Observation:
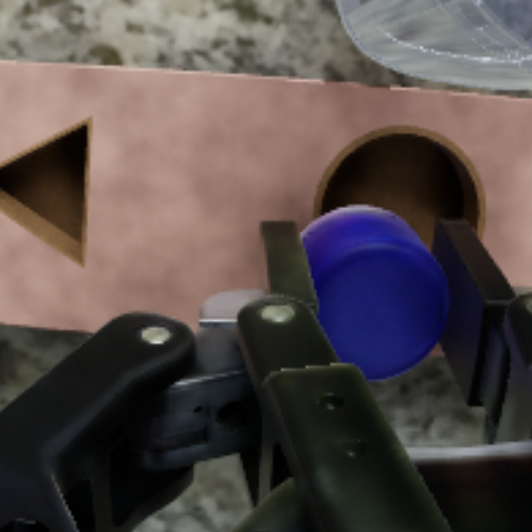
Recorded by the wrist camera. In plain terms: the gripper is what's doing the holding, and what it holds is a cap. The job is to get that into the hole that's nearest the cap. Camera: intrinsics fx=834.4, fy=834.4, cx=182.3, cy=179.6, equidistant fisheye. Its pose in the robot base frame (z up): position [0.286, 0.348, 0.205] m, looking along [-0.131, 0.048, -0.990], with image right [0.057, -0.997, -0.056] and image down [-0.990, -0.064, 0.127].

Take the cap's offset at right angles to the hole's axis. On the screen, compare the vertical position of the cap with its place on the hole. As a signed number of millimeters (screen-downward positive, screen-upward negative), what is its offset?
+11.2 mm
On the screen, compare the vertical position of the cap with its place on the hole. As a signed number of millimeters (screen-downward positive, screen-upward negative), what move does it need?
-11.2 mm
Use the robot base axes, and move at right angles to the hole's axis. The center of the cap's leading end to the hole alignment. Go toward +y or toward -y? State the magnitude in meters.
0.0106 m -y
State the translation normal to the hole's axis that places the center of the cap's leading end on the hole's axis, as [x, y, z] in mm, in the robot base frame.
[11.8, -10.6, 0.0]
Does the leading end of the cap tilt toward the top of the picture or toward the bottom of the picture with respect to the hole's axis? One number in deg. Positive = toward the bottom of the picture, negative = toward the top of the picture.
-7
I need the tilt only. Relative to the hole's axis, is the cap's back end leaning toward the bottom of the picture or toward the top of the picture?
down
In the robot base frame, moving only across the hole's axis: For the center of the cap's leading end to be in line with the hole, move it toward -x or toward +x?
+x
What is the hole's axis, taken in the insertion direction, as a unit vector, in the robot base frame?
[0.00, 0.00, -1.00]
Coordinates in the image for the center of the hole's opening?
[401, 215]
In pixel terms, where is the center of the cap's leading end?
[355, 275]
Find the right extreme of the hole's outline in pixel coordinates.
[479, 215]
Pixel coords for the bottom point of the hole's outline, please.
[397, 295]
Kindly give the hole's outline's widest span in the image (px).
164
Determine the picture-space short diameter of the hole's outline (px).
156
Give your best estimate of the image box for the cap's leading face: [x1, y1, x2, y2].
[283, 205, 426, 341]
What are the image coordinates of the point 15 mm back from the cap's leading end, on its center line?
[370, 303]
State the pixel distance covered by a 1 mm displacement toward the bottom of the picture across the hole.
4.5
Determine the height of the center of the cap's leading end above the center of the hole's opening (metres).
0.0095
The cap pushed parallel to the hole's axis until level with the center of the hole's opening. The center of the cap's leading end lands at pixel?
[349, 265]
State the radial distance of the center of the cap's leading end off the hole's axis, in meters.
0.0159
